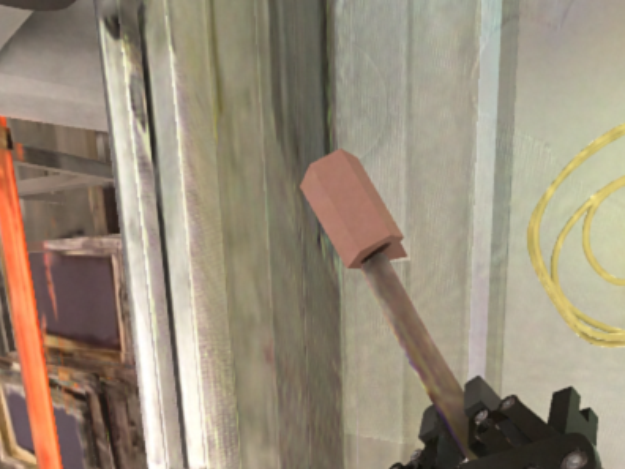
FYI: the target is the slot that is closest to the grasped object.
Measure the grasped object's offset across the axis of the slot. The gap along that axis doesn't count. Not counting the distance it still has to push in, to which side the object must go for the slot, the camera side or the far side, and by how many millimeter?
To the camera side, 4.2 mm.

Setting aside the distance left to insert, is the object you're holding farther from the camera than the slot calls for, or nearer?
Farther

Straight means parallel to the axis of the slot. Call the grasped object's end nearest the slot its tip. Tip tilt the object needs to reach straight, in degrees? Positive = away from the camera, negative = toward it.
-10°

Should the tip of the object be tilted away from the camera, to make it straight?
No
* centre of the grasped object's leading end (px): [371, 260]
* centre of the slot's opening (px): [375, 253]
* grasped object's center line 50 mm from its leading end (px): [431, 364]
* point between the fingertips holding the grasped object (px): [464, 408]
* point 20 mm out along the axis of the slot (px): [400, 295]

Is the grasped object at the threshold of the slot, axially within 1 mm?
yes
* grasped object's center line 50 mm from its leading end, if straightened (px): [432, 365]
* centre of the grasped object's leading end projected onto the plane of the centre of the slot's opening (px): [370, 259]
